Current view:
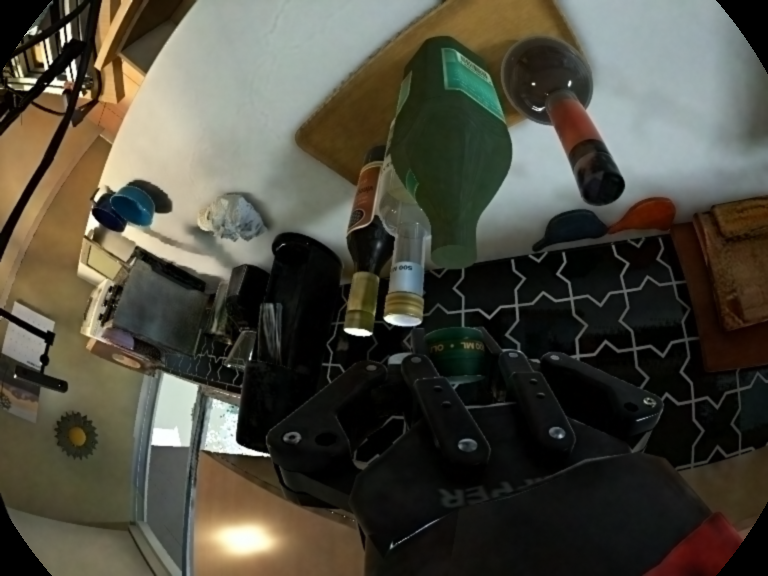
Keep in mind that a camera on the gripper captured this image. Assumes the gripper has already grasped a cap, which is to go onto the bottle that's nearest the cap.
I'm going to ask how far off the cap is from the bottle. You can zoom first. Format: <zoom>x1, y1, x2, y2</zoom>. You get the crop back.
<zoom>330, 200, 560, 430</zoom>
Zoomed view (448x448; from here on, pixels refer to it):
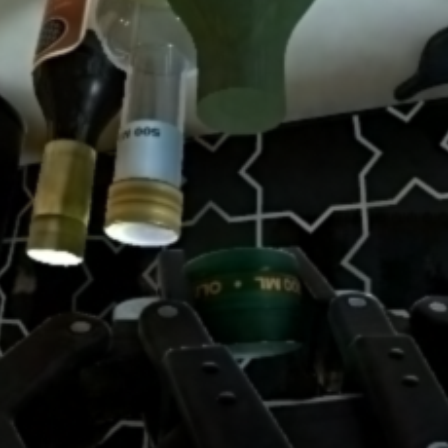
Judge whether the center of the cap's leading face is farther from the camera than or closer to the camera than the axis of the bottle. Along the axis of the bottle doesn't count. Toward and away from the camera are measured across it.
farther
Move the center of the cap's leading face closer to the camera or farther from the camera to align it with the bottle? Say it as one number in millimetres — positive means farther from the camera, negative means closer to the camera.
-9.3
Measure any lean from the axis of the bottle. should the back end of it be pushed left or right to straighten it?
left
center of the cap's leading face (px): (239, 264)
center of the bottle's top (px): (241, 112)
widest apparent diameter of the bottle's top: 91 px
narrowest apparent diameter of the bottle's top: 47 px
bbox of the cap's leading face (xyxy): [181, 245, 297, 280]
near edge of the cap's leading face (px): (240, 246)
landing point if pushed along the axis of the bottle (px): (242, 129)
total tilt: 7°
